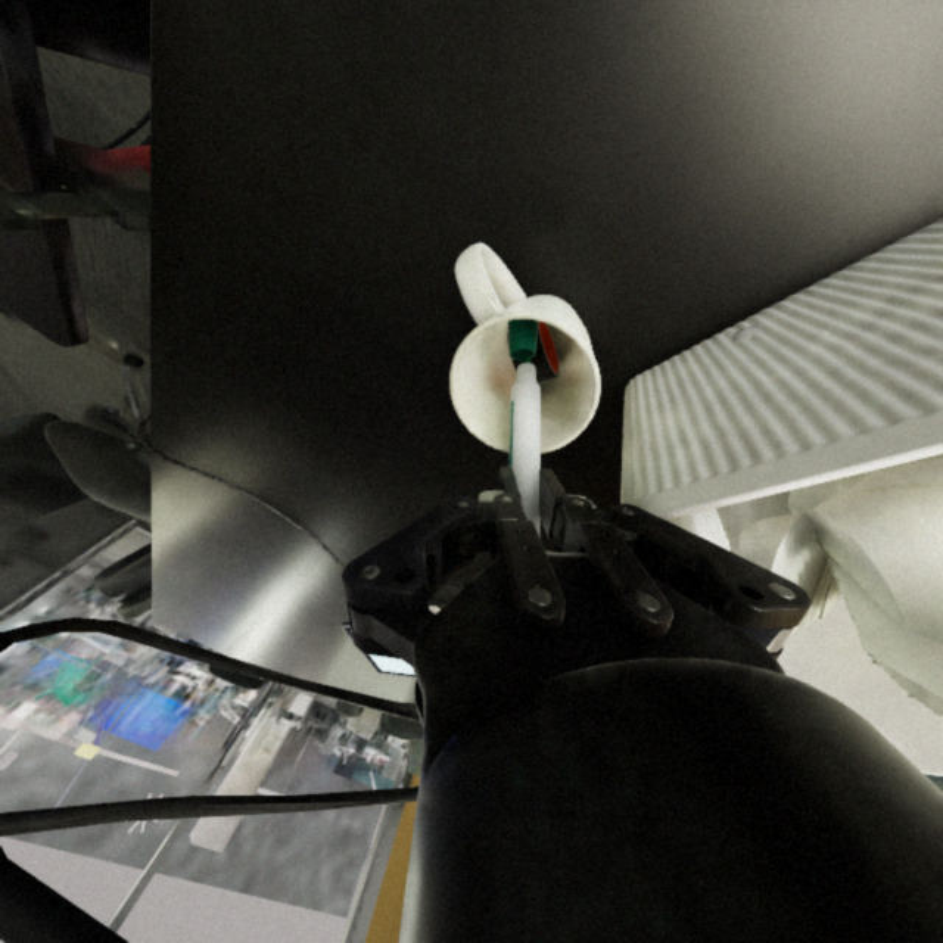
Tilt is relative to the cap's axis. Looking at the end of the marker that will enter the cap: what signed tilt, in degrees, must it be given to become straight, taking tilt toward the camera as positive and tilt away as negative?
5.9°
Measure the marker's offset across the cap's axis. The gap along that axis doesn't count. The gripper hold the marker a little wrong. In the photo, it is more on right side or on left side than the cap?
Right side
